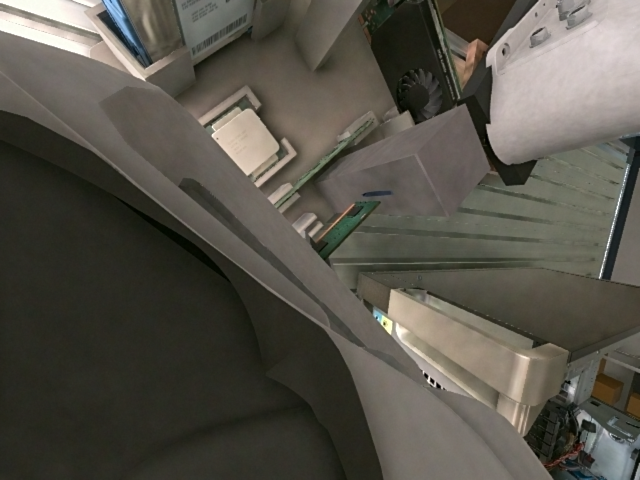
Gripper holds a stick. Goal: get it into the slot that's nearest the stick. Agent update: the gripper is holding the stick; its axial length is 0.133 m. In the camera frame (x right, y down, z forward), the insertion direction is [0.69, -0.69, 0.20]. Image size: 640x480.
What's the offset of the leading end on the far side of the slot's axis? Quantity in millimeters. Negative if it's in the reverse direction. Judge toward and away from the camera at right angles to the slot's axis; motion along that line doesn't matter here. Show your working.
Leading end at (367, 201), slot at (375, 193)
Gap along the axis ≈ 4.8 mm
Pushed straight in, it lands at (371, 197)
Its miss has a component of 5.5 px away from the camera
Scale that way ≈ 0.71 px/mm
Offset = 5.5 / 0.71 = 7.7 mm
So: +7.7
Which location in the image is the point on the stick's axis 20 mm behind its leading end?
(348, 220)
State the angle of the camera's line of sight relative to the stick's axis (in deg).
64°
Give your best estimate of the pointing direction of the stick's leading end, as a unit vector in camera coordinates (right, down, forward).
[0.69, -0.70, 0.18]
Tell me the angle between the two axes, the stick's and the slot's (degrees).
1°
